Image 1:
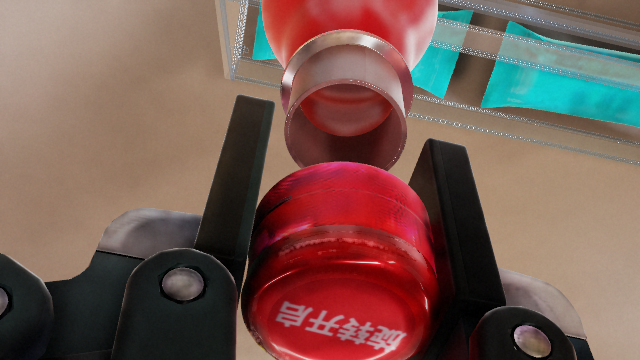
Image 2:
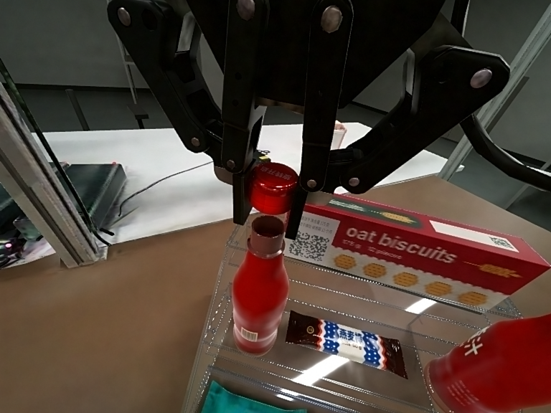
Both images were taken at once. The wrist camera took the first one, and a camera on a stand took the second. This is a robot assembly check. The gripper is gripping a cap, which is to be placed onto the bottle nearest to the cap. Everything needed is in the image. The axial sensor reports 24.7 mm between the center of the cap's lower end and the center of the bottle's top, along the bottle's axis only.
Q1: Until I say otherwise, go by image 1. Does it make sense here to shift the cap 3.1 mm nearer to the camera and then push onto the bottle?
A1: Not yet. Tilt the cap's tail end 5.0 deg nearer to the camera, pivoting on its leading end. Then make that move, and guide it straight on.

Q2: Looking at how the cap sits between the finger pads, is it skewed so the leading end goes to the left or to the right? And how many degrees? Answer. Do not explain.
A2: 0.5 deg left

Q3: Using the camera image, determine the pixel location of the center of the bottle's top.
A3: [345, 135]

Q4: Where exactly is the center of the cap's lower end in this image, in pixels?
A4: [340, 229]

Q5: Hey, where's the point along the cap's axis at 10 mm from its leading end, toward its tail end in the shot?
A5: [340, 276]

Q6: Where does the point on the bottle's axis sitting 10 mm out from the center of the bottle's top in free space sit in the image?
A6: [344, 163]

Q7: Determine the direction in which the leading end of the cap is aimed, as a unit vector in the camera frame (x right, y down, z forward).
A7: [0.03, -0.63, 0.78]

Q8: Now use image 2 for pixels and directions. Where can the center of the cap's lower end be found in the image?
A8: [271, 199]

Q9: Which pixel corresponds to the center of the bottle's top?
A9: [268, 225]

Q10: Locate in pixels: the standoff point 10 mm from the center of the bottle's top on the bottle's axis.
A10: [269, 214]

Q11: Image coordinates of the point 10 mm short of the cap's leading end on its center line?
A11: [273, 186]

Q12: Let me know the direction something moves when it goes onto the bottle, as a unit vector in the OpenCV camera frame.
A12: [-0.11, 0.79, 0.60]

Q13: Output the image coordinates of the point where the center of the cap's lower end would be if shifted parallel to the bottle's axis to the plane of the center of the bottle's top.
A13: [267, 228]

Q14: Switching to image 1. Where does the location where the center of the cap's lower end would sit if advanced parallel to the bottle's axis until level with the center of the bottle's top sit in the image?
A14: [343, 149]
